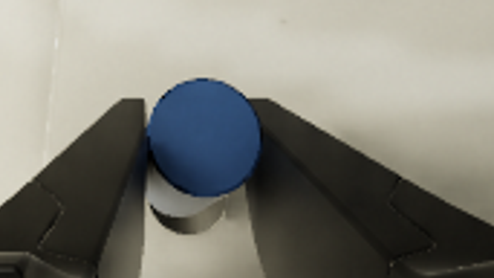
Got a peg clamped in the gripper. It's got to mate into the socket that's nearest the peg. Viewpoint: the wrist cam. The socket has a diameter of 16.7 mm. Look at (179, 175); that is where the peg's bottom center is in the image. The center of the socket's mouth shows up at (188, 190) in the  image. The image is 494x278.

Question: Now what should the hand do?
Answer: Tilt the peg's back end 4.8 deg left and 7.0 deg toward the top of the picture, pivoting on its bottom. Shift the peg 2 mm right and 2 mm toward the bottom of the picture. Then push it straight in.
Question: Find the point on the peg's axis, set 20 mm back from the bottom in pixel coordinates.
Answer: (187, 162)
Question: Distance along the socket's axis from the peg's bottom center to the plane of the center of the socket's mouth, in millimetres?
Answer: Hard to tell when looking along the axis: about 0 to 12 mm. A side view would settle it.
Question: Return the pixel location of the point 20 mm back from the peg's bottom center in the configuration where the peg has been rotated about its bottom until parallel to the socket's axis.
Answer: (177, 148)
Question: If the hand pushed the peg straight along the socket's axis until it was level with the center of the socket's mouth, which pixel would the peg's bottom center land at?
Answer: (179, 180)
